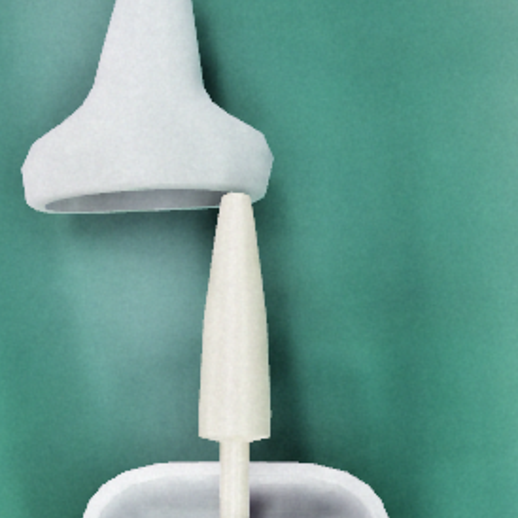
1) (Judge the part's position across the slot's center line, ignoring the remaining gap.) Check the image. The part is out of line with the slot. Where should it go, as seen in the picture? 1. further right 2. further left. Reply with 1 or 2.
2

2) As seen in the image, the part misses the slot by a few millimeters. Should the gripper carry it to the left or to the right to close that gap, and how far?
To the left, 9.4 mm

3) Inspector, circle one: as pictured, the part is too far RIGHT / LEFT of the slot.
Right

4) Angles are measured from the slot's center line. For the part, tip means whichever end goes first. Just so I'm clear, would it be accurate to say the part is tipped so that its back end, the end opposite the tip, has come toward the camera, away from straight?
Yes

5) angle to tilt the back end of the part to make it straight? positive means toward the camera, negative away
-9°

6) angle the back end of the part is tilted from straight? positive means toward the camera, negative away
+9°

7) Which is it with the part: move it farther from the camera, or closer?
Move it farther from the camera, 7.3 mm.

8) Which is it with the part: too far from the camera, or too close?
Too close to the camera, 7.3 mm.
